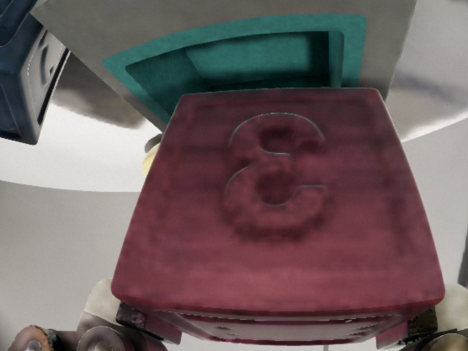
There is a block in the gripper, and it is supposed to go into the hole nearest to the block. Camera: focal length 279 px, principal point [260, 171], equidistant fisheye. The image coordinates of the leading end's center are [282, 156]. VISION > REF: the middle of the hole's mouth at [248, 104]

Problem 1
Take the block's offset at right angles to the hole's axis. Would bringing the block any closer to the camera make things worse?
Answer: No

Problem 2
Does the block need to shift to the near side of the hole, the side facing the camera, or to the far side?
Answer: near

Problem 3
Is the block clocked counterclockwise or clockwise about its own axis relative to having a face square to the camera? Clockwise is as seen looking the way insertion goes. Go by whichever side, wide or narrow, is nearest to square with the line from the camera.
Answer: counterclockwise

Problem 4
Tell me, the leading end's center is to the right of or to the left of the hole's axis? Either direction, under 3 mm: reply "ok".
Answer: right

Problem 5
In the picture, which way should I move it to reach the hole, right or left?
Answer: left

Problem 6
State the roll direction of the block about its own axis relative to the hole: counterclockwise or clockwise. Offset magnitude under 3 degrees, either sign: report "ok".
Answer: clockwise

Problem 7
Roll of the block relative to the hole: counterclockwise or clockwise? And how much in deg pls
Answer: clockwise, 6 degrees

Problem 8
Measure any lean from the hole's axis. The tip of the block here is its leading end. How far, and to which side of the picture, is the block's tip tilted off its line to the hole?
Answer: 2° to the right

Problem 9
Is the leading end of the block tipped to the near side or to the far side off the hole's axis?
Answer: far side

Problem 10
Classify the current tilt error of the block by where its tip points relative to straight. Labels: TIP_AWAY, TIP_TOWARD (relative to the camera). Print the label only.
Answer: TIP_AWAY

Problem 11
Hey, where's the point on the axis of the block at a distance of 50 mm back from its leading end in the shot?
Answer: [278, 321]

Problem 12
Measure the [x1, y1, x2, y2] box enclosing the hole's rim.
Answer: [119, 26, 344, 146]

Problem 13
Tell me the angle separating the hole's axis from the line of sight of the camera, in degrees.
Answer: 58 degrees

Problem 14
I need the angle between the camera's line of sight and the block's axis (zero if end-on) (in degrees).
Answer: 46 degrees

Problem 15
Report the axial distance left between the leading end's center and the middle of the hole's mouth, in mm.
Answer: 14.8 mm

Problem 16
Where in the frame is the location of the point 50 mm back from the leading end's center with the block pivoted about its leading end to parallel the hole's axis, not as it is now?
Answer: [281, 319]

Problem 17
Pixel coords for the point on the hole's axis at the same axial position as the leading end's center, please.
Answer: [246, 147]

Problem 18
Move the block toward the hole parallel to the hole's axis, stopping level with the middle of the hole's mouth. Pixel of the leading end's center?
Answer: [281, 116]
